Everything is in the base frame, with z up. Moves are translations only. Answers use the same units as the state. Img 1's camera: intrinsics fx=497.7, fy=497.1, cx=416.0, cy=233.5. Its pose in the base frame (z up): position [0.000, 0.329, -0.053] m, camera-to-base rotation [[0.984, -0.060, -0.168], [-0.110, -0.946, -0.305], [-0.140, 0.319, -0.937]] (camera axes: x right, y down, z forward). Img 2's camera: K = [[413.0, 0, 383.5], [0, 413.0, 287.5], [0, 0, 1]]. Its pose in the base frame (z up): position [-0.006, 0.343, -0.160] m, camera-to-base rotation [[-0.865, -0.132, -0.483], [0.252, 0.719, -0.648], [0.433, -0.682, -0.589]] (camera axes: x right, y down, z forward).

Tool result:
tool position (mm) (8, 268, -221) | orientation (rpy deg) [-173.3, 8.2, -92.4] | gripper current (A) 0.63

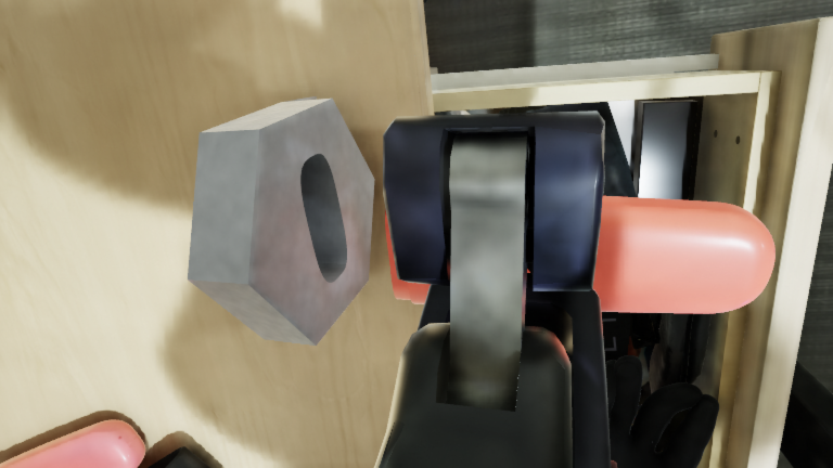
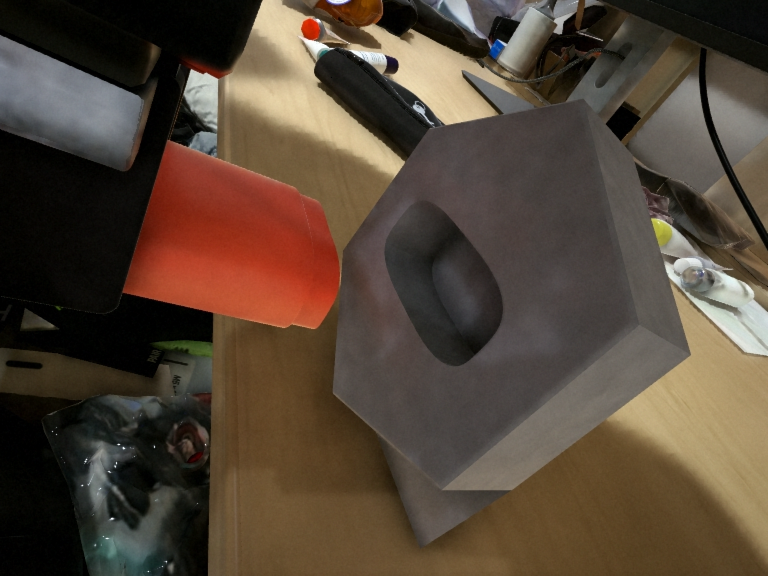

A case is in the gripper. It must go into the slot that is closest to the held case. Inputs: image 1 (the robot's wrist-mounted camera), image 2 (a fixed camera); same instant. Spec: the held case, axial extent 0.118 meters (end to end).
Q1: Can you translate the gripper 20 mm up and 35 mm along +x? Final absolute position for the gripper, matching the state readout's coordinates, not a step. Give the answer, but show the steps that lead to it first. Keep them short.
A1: Now at (8, 268, -221)
Move by (35, 0, 20)
x: 8 + 35 = 43
y: 268 + 0 = 268
z: -221 + 20 = -201
Final answer: (43, 268, -201)
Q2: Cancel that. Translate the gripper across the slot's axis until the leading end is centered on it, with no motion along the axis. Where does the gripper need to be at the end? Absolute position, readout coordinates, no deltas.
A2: (4, 284, -203)
